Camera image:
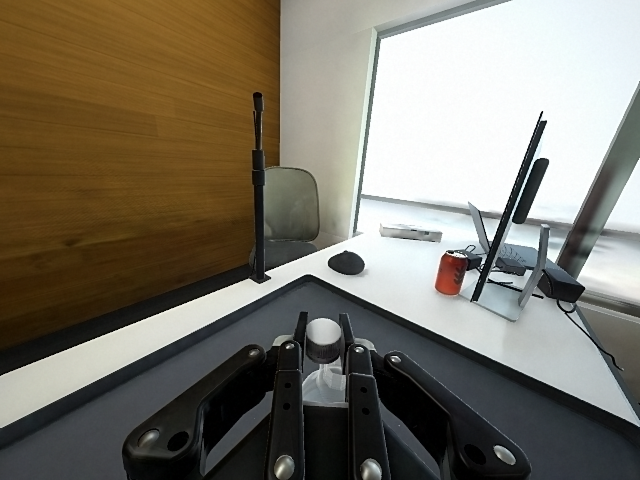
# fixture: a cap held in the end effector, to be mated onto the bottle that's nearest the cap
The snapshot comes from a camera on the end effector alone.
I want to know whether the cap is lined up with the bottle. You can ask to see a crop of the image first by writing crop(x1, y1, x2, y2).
crop(270, 300, 380, 410)
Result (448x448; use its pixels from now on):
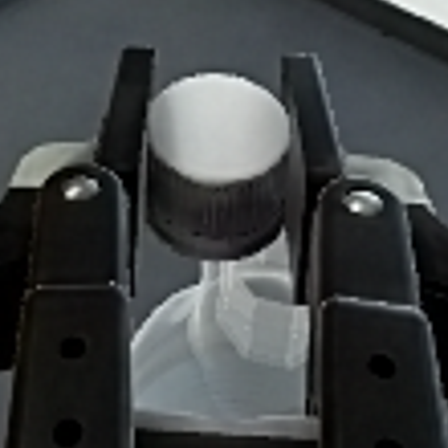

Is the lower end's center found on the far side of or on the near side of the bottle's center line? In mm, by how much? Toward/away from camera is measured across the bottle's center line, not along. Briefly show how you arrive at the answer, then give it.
Lower end at (213, 195), bottle at (281, 257)
Gap along the axis ≈ 8.9 mm
Pushed straight on, it lands at (210, 234)
Its miss has a component of 11.2 px to the far side
Scale that way ≈ 4.75 px/mm
Offset = 11.2 / 4.75 = 2.4 mm
=> Far side, 2.4 mm
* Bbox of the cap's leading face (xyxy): [135, 137, 290, 264]
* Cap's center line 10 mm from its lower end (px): (216, 151)
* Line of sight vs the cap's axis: 43°
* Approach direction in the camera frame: [-0.07, 0.94, 0.32]
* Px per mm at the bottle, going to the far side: 4.9
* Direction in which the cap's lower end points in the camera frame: [-0.05, 0.94, 0.34]
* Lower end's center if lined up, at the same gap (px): (286, 218)
